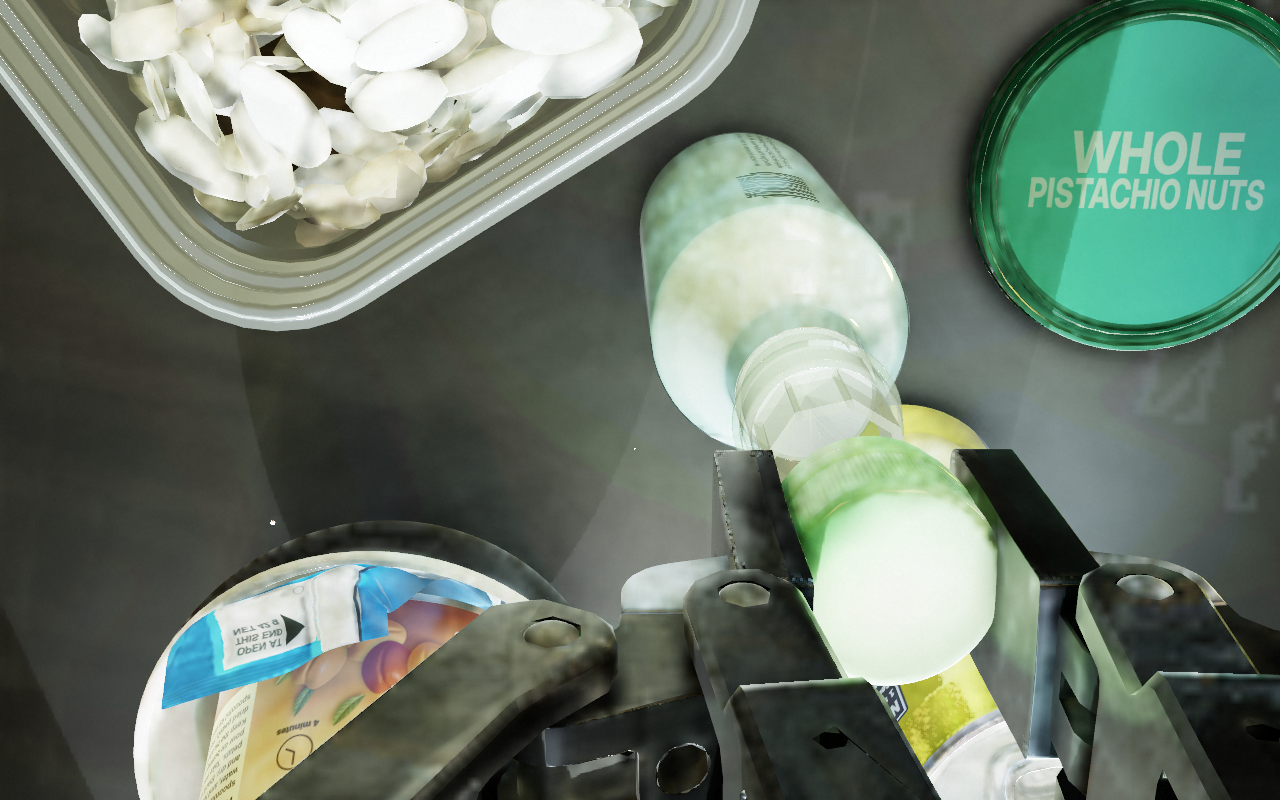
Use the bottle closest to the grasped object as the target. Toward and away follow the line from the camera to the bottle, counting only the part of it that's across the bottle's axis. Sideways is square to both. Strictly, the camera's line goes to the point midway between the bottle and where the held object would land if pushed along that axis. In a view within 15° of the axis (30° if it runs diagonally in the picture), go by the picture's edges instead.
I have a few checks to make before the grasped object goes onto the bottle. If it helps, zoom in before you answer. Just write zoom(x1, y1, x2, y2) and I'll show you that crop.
zoom(700, 360, 1020, 680)
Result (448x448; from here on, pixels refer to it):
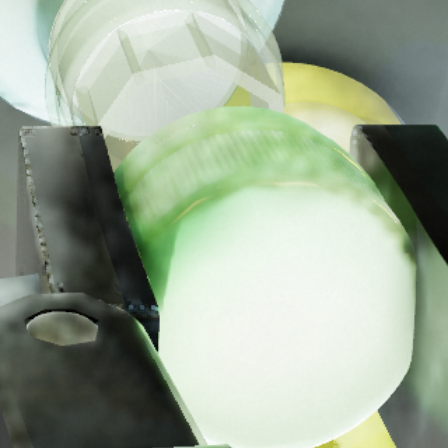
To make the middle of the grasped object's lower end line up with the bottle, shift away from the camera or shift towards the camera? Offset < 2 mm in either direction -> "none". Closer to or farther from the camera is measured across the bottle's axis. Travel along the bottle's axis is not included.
none
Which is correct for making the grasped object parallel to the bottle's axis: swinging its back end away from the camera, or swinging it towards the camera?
away
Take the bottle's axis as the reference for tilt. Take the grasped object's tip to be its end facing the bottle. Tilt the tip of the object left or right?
Right
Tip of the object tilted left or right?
Left
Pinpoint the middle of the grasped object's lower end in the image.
[230, 239]
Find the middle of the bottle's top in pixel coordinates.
[192, 153]
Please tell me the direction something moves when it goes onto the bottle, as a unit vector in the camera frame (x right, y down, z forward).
[-0.02, -0.33, 0.94]
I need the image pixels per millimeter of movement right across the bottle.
10.1
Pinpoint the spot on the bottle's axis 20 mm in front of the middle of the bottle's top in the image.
[227, 238]
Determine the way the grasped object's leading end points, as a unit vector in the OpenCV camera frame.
[-0.03, -0.27, 0.96]
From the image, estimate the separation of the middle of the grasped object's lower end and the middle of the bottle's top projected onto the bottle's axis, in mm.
20.7
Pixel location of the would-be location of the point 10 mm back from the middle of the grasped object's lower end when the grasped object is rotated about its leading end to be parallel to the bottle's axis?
[252, 290]
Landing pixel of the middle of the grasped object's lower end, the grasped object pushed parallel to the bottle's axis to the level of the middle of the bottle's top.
[193, 151]
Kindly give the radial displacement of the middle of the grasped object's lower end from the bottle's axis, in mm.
0.2
